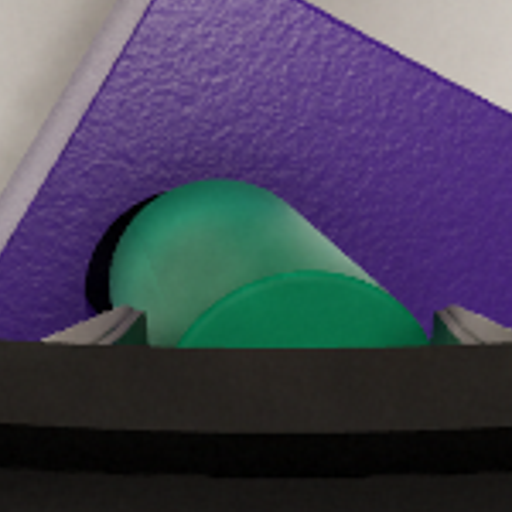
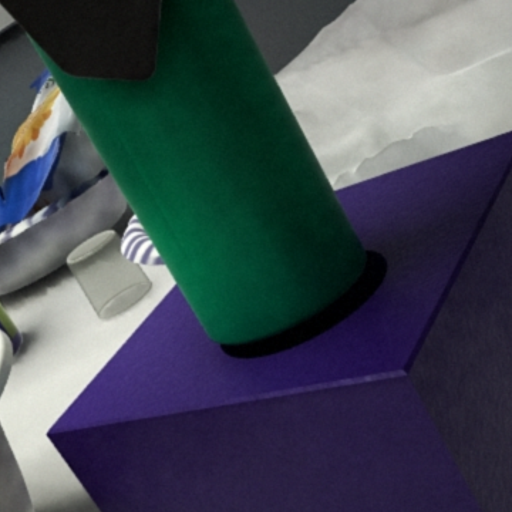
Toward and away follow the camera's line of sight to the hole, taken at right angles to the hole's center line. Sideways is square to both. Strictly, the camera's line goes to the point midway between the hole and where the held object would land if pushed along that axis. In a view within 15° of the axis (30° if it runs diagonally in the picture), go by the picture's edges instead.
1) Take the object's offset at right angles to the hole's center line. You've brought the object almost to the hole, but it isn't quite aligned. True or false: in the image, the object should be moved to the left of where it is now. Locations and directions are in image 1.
True

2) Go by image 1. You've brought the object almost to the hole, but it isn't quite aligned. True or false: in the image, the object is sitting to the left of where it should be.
False
